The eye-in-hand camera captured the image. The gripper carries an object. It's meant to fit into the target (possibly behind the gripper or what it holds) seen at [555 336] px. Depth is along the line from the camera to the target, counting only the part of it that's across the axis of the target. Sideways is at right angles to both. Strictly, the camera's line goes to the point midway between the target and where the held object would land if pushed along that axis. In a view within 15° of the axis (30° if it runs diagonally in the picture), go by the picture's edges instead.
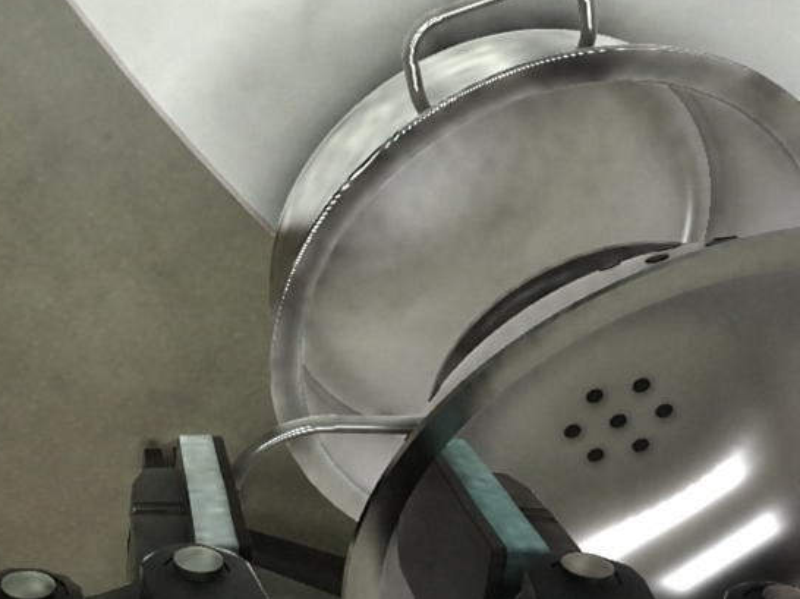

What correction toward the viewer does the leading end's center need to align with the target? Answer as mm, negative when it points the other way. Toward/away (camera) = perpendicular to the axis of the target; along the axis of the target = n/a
1.7
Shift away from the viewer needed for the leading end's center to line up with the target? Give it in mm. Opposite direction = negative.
-1.7
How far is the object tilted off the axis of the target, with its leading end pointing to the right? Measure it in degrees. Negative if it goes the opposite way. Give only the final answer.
2.2
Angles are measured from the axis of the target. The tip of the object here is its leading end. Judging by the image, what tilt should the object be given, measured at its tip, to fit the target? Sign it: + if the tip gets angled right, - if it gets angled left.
-2.2°
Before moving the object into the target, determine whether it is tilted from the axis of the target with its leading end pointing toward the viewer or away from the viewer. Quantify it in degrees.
1.2° toward
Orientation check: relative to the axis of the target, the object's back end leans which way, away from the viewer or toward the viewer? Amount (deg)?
1.2° away
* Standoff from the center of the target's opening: 17.9 mm
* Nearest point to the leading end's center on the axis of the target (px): [597, 389]
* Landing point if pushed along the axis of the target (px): [558, 343]
